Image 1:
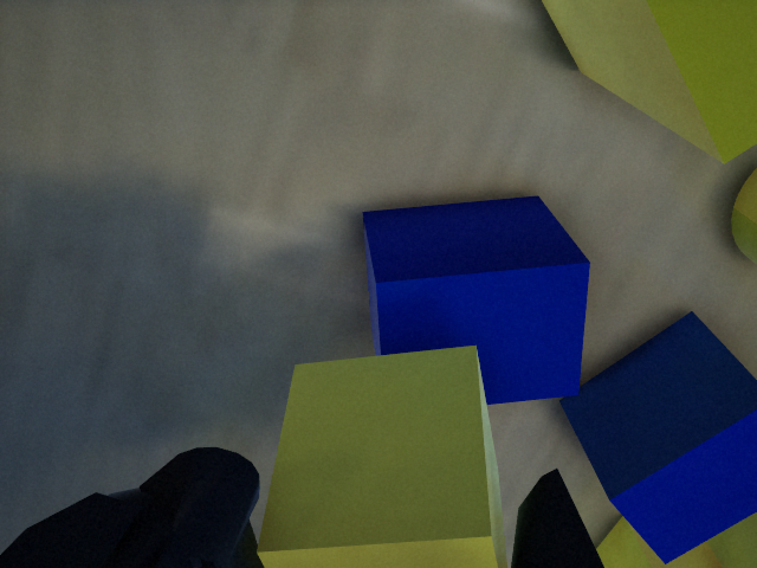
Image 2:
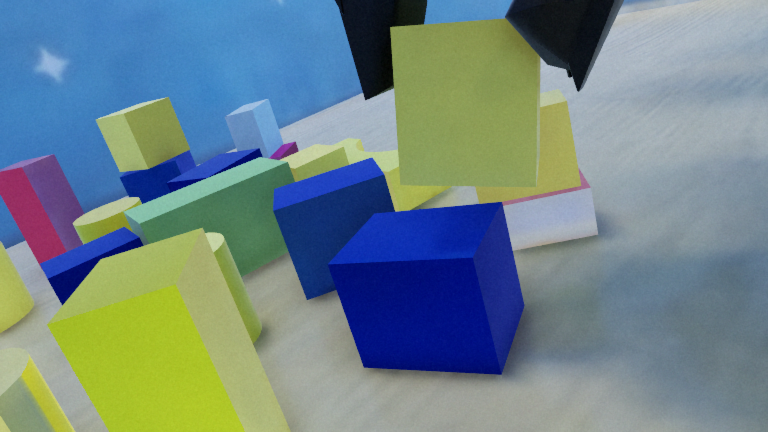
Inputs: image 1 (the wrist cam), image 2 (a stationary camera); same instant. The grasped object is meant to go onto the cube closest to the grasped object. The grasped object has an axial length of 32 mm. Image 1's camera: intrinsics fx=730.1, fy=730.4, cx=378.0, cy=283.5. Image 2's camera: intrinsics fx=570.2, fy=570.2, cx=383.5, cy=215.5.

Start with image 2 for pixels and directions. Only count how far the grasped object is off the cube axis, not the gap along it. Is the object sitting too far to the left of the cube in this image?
No

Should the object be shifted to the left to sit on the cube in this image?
Yes

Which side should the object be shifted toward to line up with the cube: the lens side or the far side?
the far side

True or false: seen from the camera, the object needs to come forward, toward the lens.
False

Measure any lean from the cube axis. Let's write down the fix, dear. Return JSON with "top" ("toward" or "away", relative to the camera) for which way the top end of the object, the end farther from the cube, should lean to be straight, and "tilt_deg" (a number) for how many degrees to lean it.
{"top": "toward", "tilt_deg": 4}

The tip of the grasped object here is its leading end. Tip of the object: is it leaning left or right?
Left.

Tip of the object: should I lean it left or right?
Right.

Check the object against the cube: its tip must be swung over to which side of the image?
Right
